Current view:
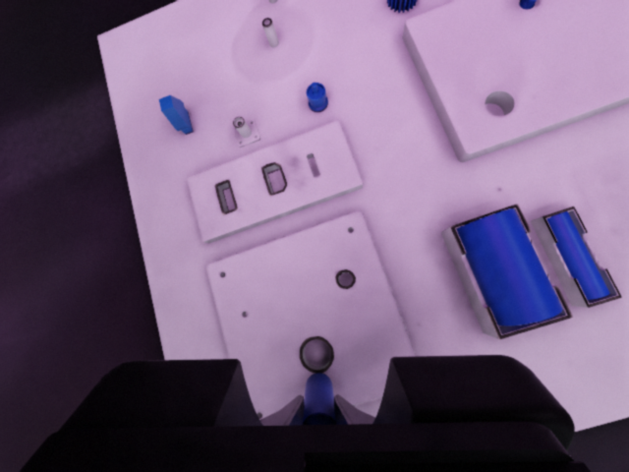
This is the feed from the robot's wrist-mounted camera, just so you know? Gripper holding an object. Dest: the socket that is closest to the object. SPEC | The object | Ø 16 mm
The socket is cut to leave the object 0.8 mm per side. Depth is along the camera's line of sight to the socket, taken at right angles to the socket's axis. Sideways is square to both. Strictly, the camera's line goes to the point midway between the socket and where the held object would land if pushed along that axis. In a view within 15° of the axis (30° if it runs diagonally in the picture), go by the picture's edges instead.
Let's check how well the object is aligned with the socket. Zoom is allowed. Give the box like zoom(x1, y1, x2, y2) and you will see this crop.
zoom(240, 300, 370, 430)
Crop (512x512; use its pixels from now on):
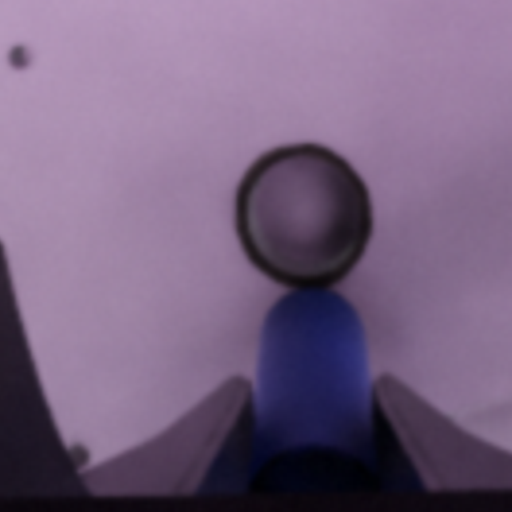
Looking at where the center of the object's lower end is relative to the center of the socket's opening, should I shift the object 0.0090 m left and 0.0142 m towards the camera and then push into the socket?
Not yet. Swing the object's back end 8° left, pivoting on its leading end. Then make that move, and guide it straight in.
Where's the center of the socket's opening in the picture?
(303, 216)
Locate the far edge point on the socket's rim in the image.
(278, 270)
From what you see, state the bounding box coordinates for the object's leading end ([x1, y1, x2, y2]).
[259, 285, 366, 397]
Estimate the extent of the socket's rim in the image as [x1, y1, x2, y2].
[247, 157, 359, 276]
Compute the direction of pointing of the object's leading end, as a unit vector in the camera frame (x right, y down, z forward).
[0.01, 0.10, 0.99]
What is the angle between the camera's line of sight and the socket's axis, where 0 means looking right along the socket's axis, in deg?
15°
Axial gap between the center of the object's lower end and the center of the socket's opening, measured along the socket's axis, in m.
Unclear when looking along the axis: probably 0.0000 to 0.0190 m. A side view would settle it.
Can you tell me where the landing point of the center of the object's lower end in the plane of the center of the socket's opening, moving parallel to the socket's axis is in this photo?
(316, 330)
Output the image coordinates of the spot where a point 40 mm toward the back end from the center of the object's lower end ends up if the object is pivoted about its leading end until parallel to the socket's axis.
(269, 459)
